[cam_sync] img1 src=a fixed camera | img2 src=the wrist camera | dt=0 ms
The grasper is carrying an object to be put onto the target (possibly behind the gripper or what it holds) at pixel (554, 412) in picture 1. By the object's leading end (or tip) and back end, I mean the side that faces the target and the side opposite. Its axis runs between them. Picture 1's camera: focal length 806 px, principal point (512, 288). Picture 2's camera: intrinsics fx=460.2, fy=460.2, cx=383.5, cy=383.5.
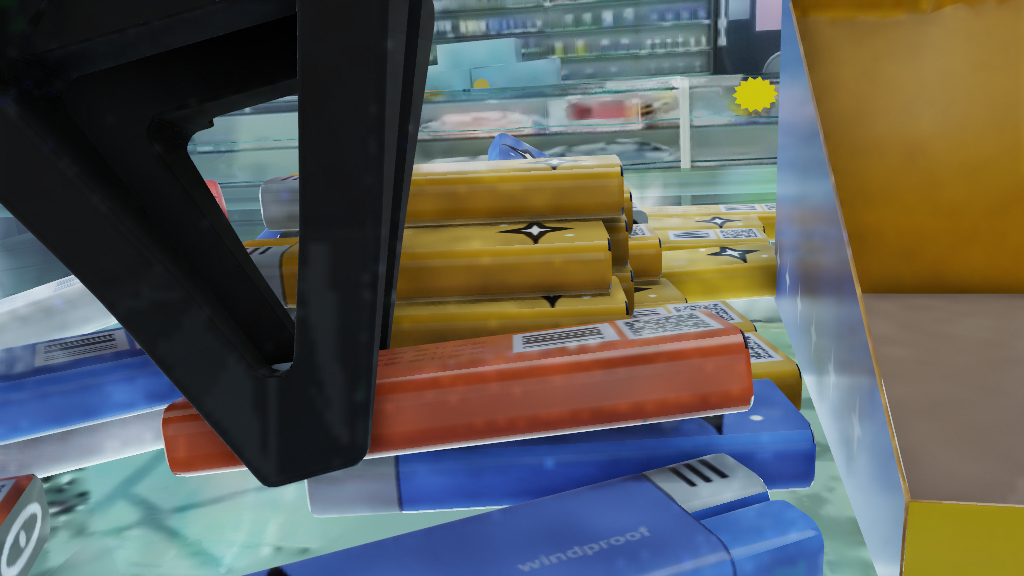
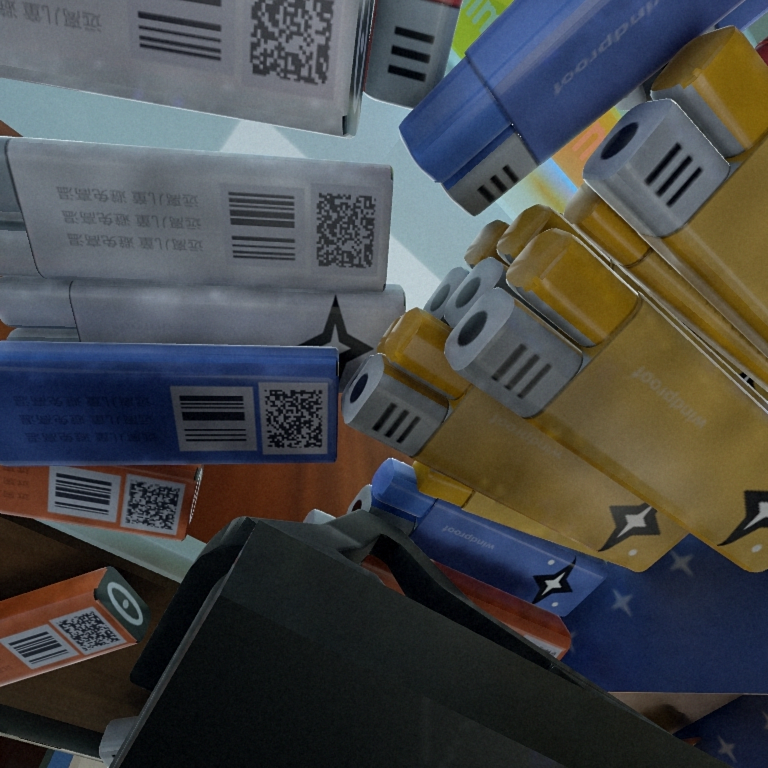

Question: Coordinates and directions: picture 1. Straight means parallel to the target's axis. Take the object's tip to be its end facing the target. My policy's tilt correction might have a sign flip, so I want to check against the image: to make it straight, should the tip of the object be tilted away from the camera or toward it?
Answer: The tip should be tilted away from the camera.

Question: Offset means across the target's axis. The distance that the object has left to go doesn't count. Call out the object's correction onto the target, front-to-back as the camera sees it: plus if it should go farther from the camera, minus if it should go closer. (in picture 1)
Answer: +15.8 mm

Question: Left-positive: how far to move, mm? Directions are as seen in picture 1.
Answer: -14.7 mm

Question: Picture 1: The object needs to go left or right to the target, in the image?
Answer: Right

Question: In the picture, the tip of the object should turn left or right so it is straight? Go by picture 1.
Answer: left
